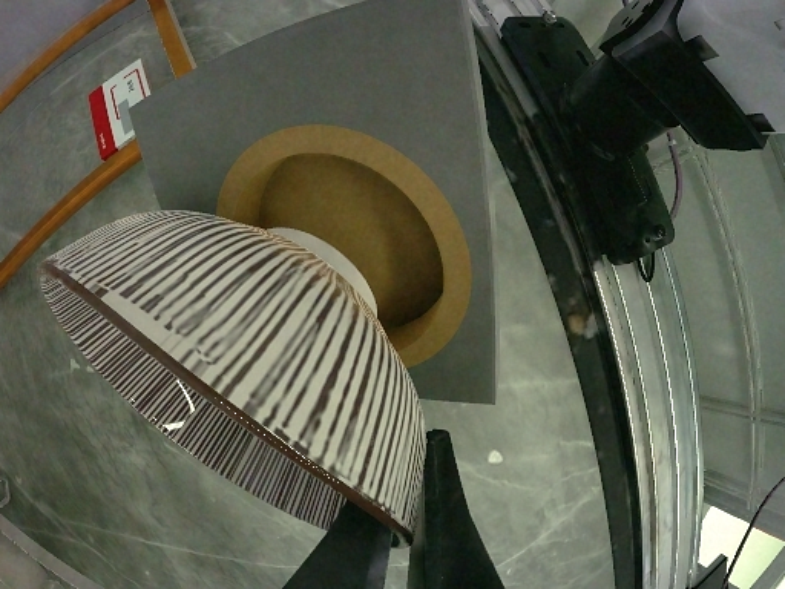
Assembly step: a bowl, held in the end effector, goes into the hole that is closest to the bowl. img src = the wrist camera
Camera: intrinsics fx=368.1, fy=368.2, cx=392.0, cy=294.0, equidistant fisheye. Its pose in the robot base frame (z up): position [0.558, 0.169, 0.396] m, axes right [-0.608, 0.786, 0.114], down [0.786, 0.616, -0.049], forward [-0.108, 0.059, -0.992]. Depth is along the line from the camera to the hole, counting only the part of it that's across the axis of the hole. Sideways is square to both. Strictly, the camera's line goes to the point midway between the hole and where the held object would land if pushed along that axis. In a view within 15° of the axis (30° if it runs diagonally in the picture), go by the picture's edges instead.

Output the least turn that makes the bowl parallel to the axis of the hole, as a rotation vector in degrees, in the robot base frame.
[1, -10, 0]
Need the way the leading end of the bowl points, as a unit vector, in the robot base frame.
[-0.81, -0.08, -0.58]
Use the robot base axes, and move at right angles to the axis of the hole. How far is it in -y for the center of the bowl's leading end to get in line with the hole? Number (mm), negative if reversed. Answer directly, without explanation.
-0.8
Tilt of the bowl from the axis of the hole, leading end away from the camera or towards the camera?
towards
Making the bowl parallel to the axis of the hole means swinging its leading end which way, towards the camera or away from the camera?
away
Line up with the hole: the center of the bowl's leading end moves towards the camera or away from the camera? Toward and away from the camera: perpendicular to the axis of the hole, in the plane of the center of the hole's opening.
towards
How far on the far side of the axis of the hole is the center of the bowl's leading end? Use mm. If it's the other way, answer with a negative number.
7.6
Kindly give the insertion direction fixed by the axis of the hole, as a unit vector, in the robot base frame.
[-0.70, -0.06, -0.72]
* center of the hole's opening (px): [326, 269]
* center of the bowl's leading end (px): [308, 290]
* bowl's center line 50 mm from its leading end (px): [217, 415]
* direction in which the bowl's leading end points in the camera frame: [0.37, -0.66, 0.66]
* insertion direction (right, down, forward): [0.29, -0.55, 0.78]
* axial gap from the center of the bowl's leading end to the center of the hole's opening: 4.9 mm
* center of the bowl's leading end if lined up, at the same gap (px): [319, 277]
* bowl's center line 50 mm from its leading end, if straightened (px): [217, 403]
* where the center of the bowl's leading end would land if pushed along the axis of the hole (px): [315, 282]
